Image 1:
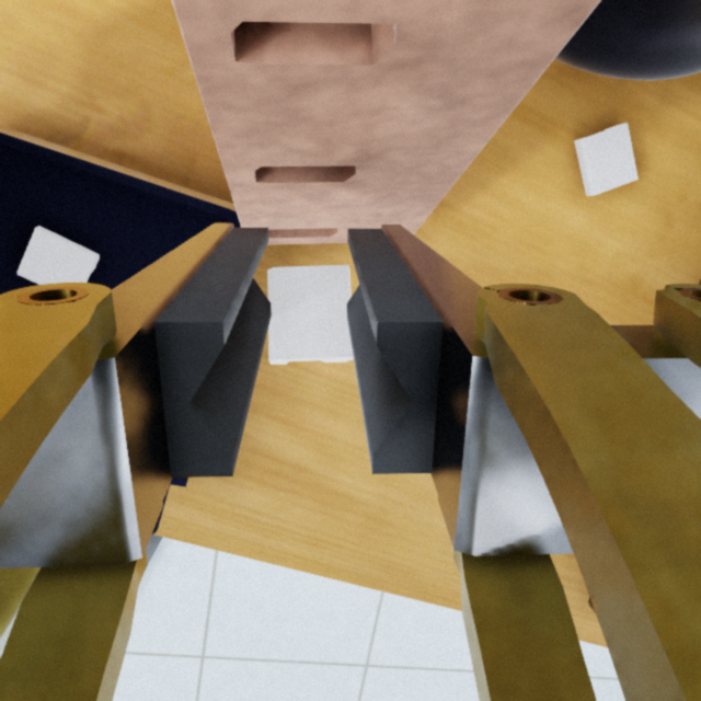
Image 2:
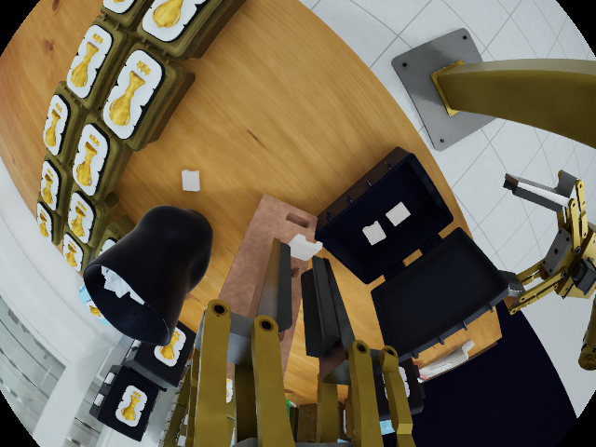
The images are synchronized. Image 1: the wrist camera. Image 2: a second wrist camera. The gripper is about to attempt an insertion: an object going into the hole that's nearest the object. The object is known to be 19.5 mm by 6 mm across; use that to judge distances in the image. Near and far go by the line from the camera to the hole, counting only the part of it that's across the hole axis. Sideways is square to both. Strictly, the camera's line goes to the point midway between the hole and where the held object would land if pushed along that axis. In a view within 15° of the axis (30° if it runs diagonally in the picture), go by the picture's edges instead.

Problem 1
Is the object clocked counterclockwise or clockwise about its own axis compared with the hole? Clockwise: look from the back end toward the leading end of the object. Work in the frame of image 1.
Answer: counterclockwise
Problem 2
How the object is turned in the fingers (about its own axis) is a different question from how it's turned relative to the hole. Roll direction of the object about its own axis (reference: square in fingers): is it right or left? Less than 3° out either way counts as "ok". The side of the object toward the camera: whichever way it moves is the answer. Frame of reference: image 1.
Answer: ok
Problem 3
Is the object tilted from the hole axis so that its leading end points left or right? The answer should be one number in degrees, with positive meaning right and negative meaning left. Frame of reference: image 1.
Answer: 1
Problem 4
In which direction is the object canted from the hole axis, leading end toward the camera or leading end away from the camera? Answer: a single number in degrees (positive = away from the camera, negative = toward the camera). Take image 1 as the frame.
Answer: 9
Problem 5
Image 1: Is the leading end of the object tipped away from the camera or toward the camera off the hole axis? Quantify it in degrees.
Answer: away, 9°
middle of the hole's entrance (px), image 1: (305, 174)
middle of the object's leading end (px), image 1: (309, 270)
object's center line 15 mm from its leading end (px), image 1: (311, 331)
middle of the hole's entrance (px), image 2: (284, 267)
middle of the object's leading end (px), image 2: (296, 253)
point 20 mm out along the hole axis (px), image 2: (294, 256)
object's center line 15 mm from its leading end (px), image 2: (304, 245)
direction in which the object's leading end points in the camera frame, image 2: [-0.37, 0.45, 0.81]
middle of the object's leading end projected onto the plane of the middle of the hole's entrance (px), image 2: (285, 267)
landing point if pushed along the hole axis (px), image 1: (304, 175)
